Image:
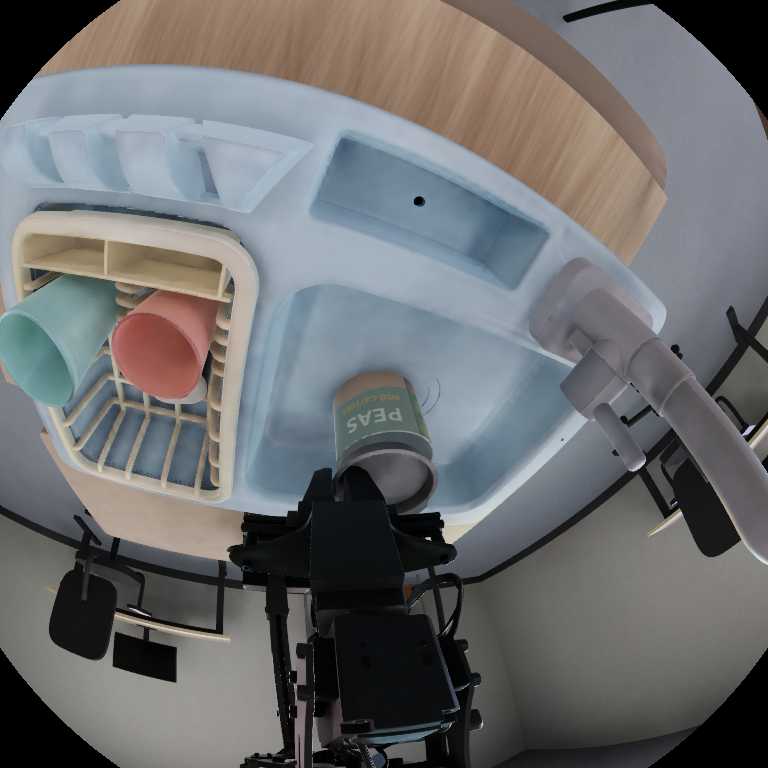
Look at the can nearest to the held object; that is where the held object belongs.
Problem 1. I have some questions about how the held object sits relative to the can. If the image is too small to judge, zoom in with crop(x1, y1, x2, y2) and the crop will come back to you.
crop(290, 350, 480, 540)
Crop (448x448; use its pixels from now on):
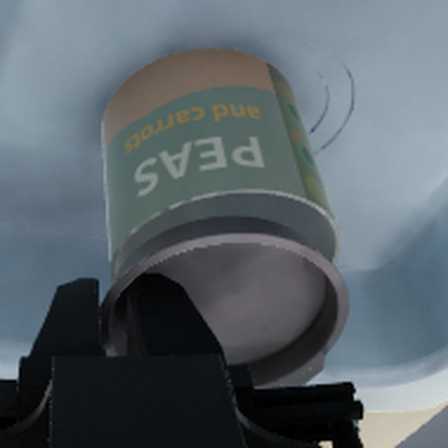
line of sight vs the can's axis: 56°
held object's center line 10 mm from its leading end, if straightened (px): (225, 329)

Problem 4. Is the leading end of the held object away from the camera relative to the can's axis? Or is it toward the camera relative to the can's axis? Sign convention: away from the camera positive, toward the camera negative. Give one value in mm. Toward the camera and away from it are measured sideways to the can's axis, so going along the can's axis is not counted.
+5.4

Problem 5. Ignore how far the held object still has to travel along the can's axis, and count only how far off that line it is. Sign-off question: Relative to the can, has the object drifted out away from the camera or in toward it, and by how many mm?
Out away from the camera, 5.4 mm
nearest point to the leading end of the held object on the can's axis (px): (230, 285)
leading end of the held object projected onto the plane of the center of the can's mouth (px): (216, 278)

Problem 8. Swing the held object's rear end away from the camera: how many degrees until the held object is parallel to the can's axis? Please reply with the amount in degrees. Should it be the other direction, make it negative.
+11
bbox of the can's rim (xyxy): [114, 192, 336, 323]
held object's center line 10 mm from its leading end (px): (225, 325)
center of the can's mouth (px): (226, 265)
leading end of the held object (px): (220, 298)
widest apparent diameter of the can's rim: 224 px
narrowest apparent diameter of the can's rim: 125 px
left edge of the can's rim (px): (116, 283)
